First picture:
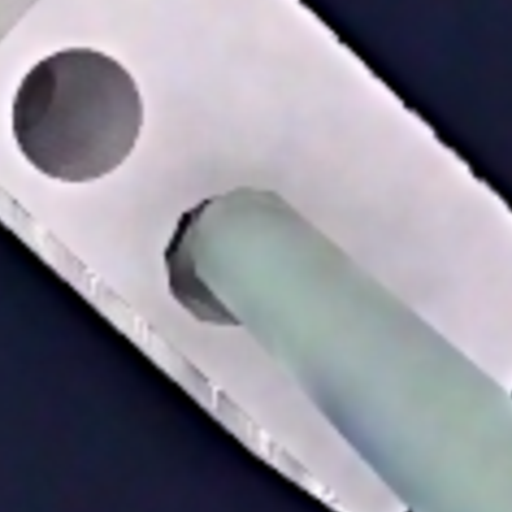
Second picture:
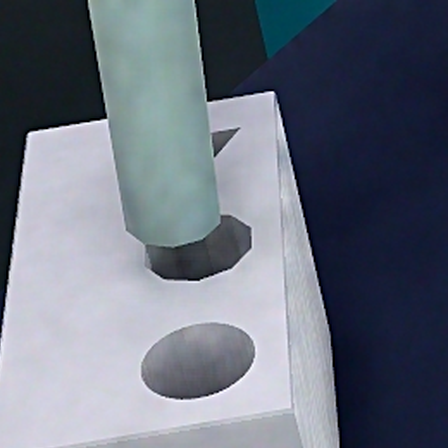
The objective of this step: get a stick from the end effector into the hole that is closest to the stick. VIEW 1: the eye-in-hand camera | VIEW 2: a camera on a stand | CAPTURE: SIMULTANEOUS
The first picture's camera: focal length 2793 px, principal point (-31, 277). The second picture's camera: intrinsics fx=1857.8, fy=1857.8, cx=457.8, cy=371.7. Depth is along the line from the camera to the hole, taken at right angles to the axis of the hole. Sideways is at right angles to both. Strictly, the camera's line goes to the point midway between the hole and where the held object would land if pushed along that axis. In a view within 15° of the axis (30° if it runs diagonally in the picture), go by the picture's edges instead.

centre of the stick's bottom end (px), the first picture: (247, 244)
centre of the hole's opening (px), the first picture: (229, 259)
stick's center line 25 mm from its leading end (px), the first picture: (303, 299)
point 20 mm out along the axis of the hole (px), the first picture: (287, 288)
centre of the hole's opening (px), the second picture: (198, 246)
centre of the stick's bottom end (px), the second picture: (173, 218)
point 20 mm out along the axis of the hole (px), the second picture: (164, 123)
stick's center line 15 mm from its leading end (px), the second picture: (159, 122)
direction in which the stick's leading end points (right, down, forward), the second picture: [0.02, 0.76, 0.65]
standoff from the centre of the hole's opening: 6.7 mm
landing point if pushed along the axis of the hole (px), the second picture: (184, 257)
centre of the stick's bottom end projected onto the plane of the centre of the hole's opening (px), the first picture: (228, 235)

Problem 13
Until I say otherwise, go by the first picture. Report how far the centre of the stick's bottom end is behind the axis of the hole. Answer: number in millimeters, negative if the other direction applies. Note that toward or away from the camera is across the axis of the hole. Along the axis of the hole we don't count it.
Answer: -1.4

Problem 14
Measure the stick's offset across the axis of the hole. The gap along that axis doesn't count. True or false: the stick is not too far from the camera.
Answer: True

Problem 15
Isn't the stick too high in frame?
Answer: Yes

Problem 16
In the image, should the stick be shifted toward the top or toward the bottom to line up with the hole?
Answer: Toward the bottom

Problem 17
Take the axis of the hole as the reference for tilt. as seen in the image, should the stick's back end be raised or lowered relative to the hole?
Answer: it should be raised.

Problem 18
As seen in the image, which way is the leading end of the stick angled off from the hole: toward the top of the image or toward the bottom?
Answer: top

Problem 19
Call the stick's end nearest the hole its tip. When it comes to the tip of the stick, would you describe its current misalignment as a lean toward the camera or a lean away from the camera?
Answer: Away

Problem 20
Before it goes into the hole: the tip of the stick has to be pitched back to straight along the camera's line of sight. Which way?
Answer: Toward the lens
